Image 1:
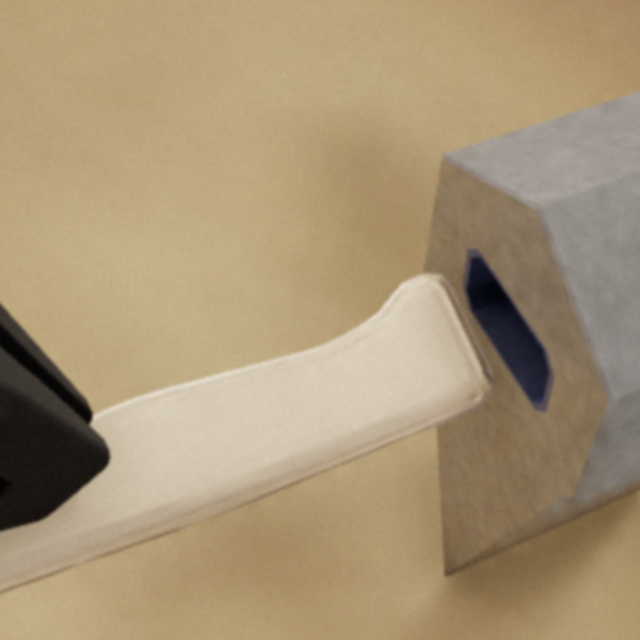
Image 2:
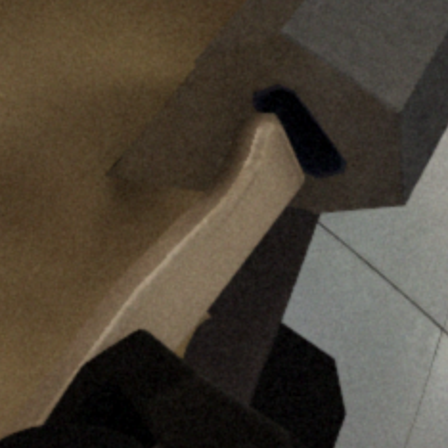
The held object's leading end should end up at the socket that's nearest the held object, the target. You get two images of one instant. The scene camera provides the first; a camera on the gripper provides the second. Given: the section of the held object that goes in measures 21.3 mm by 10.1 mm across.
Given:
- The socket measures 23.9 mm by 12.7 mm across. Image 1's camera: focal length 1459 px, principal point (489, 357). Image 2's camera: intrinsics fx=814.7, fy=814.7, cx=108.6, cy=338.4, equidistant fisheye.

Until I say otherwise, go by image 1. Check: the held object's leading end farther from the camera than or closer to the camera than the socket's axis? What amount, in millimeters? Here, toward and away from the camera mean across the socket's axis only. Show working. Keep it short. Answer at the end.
Image 1: leading end at (468, 335), socket at (506, 329)
Image 2: leading end at (280, 143), socket at (299, 133)
Let g be the gap along the axis, d the offset away from image 1's camera, and s the offset downward in image 1
s ≈ -1.1 mm
In image 1 it looks 5.6 mm out along the axis: 0.92 g + 0.4 d = 5.6
In image 2 it looks -2.0 mm across the axis (right is positive): -0.86 d + 0.51 s = -2.0
Solving: g = 5.4 mm, d = 1.7 mm
Answer: 1.7 mm farther
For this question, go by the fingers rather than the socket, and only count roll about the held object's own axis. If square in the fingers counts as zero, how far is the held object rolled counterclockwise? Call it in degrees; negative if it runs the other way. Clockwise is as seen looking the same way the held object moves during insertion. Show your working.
Across its leading end, its midline runs from (442, 278) to (496, 394)
Square in the fingers, that would run from (439, 286) to (498, 387)
So it's rolled about 15° clockwise
Answer: -15
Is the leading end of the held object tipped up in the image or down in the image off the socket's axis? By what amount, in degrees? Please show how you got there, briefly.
Leading end at (468, 335)
50 mm back along its center line: (150, 456)
If it were straight, that would be at (152, 454)
The difference has a component of 0.9 px down in the image
At about 7.23 px/mm, that's 0.9 / 7.23 = 0.1 mm
Its back end leans asin(0.1 / 50) = 0° that way
Answer: 0°
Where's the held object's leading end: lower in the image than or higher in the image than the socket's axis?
Higher
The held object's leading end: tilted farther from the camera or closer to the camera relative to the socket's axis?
Closer
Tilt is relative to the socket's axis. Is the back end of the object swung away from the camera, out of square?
Yes
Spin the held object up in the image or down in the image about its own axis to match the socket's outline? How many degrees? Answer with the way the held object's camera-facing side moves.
17° up
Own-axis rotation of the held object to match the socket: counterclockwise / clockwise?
Counterclockwise
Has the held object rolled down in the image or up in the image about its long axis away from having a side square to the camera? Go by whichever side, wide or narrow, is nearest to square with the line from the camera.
Up
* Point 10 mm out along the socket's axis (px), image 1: (448, 351)
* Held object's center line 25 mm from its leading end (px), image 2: (215, 223)
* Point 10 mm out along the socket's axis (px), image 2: (278, 163)
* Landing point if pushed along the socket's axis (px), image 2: (291, 127)
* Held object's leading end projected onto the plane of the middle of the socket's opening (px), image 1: (499, 324)
